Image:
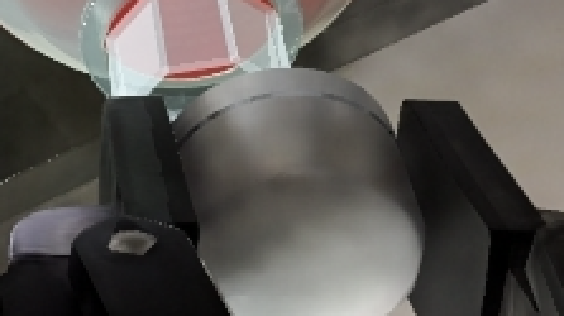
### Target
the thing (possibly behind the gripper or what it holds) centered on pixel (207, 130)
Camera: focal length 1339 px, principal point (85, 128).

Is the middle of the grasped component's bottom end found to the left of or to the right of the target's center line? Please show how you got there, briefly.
Leading end at (274, 162), target at (207, 130)
Gap along the axis ≈ 7.0 mm
Pushed straight on, it lands at (266, 126)
Its miss has a component of 58.3 px to the right
Scale that way ≈ 7.54 px/mm
Offset = 58.3 / 7.54 = 7.7 mm
So: Right

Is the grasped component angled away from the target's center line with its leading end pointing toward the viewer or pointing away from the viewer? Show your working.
If it were straight, the grasped component would be seen about 45° from end-on
It's seen about 41° from end-on
Its back end leans 45 - 41 = 4° toward the viewer, so its leading end points away from the viewer
So: Away
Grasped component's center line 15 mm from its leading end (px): (293, 242)
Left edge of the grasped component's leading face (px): (157, 186)
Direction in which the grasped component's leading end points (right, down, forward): [-0.04, -0.62, 0.78]
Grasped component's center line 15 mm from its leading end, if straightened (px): (293, 247)
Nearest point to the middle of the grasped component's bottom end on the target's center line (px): (214, 166)
